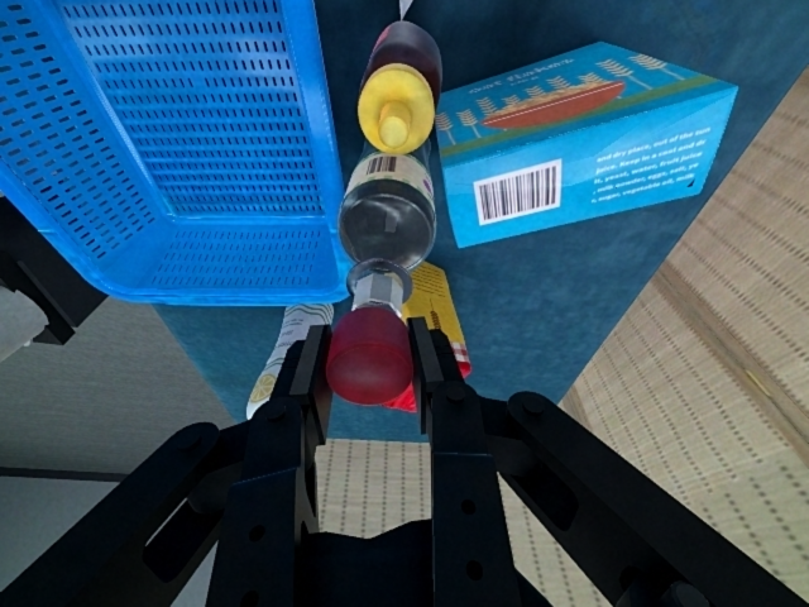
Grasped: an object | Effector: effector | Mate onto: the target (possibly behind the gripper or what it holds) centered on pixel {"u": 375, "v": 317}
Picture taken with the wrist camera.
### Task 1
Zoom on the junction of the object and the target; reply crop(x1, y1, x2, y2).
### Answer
crop(280, 190, 500, 410)
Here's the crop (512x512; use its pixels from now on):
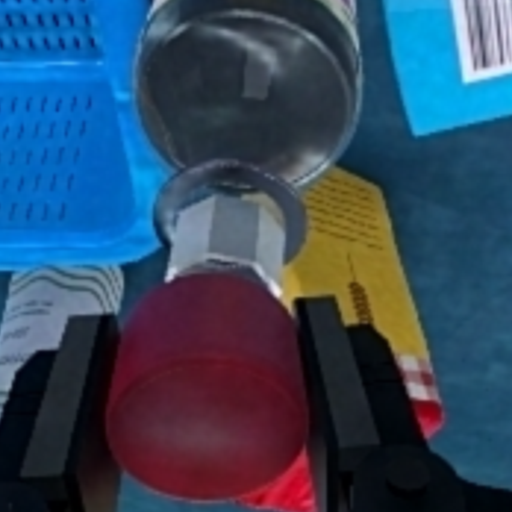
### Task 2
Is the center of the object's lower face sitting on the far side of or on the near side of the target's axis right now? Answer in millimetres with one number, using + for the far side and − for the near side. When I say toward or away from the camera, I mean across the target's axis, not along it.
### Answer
-11.8
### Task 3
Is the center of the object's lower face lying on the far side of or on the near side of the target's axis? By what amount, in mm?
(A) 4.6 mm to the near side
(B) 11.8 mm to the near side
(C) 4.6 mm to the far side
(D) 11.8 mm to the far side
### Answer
B
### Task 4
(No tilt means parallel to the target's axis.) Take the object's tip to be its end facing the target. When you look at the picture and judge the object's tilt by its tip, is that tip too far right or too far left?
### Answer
The tip is too far left.
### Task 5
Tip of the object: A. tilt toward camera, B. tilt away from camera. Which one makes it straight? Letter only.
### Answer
A
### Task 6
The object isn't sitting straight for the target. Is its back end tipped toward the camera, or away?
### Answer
Toward
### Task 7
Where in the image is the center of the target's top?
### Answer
[221, 296]
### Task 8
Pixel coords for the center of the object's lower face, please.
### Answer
[210, 348]
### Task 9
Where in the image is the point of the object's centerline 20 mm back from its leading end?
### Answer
[208, 432]
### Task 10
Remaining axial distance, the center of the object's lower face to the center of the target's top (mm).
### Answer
22.7 mm
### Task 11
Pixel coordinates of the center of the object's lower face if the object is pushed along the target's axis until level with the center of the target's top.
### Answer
[222, 254]
